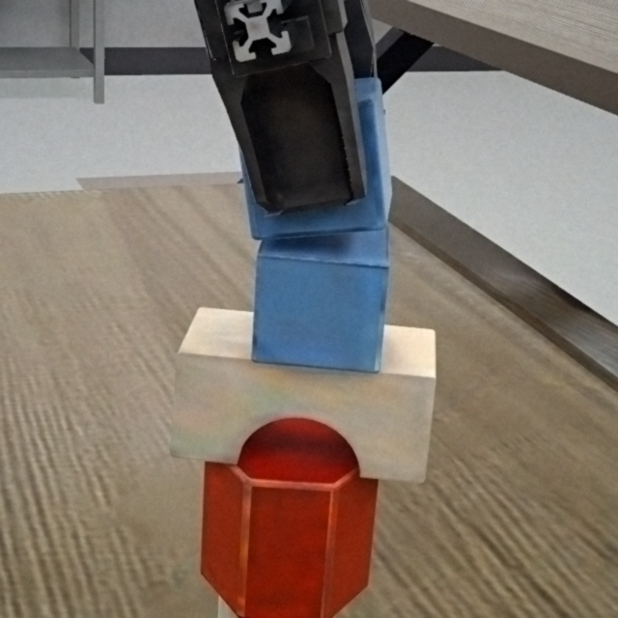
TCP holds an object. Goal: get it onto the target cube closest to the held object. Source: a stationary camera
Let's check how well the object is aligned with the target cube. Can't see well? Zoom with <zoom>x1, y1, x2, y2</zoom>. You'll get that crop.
<zoom>240, 150, 470, 380</zoom>
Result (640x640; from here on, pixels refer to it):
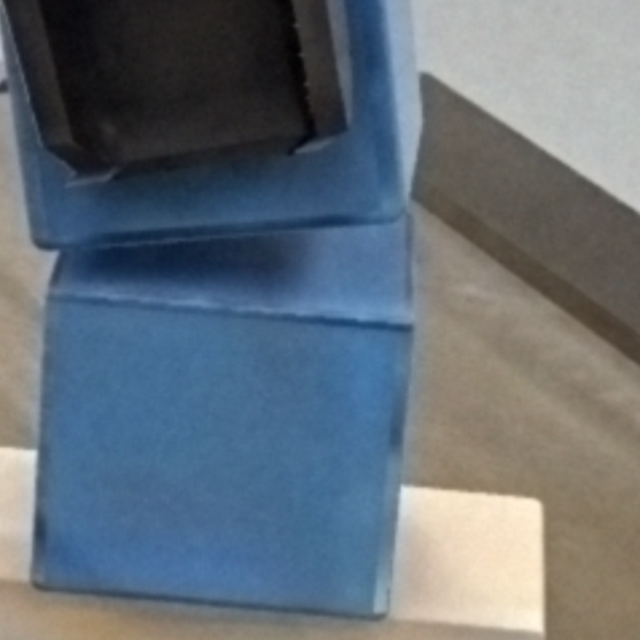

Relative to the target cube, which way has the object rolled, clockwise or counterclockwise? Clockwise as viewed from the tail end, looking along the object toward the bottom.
Clockwise

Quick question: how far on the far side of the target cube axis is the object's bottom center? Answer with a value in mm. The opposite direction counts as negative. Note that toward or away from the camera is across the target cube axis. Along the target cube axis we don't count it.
+0.6

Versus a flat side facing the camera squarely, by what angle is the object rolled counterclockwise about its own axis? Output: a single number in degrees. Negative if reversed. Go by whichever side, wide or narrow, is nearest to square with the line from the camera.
-8.1

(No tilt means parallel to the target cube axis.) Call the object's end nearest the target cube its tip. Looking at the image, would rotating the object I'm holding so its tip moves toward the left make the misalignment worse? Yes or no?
No

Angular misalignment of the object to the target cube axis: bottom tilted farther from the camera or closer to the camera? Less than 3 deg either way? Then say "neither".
neither

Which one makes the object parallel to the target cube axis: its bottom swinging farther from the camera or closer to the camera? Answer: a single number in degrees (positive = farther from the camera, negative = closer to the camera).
+1.1
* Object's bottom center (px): x=233, y=190
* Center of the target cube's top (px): x=239, y=247
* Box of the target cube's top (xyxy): [39, 180, 421, 321]
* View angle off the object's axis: 74.0 deg
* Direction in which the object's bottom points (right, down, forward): [0.12, 0.93, 0.34]
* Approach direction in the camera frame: [-0.06, 0.93, 0.37]
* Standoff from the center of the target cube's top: 4.8 mm
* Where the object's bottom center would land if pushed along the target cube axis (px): x=229, y=244
